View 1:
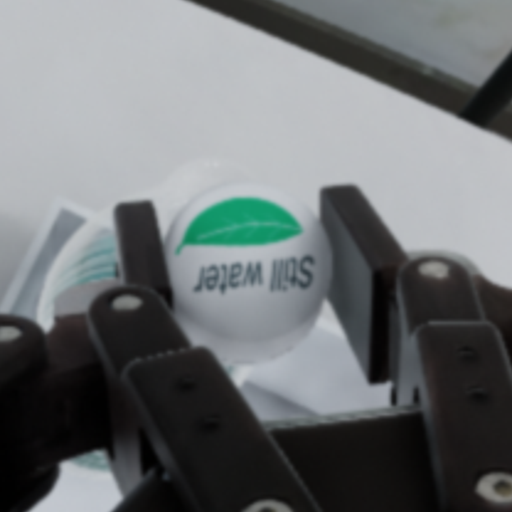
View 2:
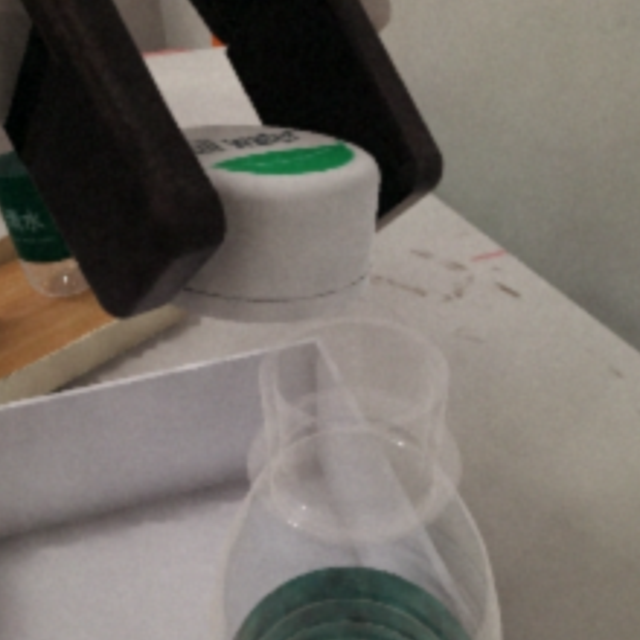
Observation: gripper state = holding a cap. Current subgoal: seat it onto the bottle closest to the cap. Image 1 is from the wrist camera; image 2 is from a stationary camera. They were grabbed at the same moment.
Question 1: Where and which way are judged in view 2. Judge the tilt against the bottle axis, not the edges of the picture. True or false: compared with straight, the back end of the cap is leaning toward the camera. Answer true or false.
false

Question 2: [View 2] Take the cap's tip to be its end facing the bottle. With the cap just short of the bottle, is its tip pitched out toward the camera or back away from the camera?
Out toward the camera

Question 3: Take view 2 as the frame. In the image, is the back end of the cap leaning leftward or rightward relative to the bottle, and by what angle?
Rightward, 8°

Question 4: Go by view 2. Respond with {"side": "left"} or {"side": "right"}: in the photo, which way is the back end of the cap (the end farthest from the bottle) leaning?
{"side": "right"}

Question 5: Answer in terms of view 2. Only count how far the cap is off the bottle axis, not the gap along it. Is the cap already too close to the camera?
No

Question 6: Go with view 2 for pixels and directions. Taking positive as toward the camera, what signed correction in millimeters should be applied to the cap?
+13.4 mm
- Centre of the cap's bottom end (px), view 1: (240, 285)
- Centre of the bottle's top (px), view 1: (217, 212)
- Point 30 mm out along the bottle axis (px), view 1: (256, 150)
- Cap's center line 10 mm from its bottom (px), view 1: (245, 267)
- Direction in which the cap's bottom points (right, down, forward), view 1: [0.08, 0.37, 0.93]
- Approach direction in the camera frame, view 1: [-0.09, 0.36, 0.93]
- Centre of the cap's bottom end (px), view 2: (254, 270)
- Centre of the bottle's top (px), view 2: (353, 367)
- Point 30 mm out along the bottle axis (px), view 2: (354, 134)
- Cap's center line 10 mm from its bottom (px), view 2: (257, 199)
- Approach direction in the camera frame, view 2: [0.06, 0.75, 0.66]
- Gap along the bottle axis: 8.2 mm
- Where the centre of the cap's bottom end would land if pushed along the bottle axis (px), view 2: (260, 318)
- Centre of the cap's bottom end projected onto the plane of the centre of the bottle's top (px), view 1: (230, 298)
